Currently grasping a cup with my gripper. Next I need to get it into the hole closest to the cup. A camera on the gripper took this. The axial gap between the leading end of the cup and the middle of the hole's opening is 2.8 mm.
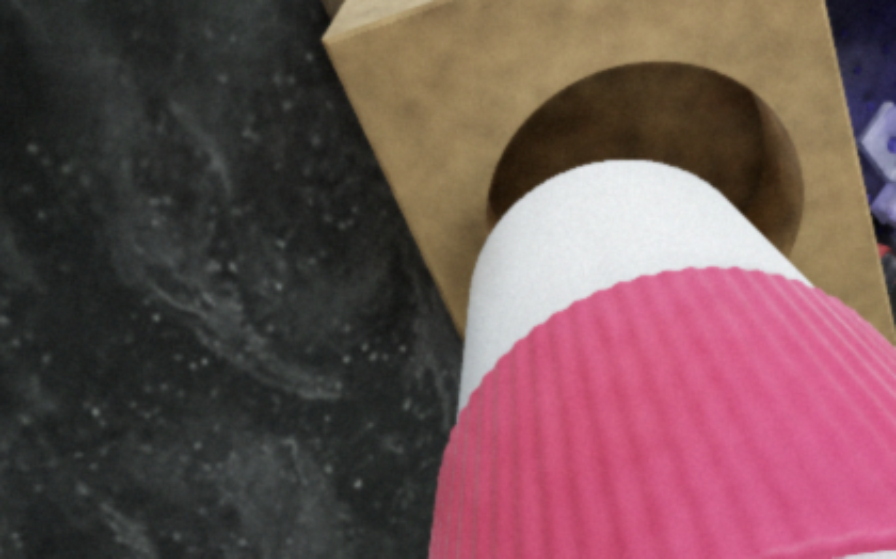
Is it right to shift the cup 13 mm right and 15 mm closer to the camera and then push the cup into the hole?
No. Swing the cup's rear end 2° left and 3° farther from the camera, pivoting on its leading end. Then make that move, and guide it straight in.

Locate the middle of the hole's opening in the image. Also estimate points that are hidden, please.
(648, 216)

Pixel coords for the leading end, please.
(616, 293)

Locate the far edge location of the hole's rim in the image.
(689, 341)

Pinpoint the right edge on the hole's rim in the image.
(800, 164)

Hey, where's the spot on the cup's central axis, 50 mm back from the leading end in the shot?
(665, 431)

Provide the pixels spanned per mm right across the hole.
4.4

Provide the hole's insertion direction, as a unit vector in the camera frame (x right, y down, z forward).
[-0.13, -0.37, 0.92]

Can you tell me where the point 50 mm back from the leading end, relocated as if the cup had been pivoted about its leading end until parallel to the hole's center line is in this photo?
(658, 444)

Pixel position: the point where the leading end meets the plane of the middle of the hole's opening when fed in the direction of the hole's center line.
(614, 287)
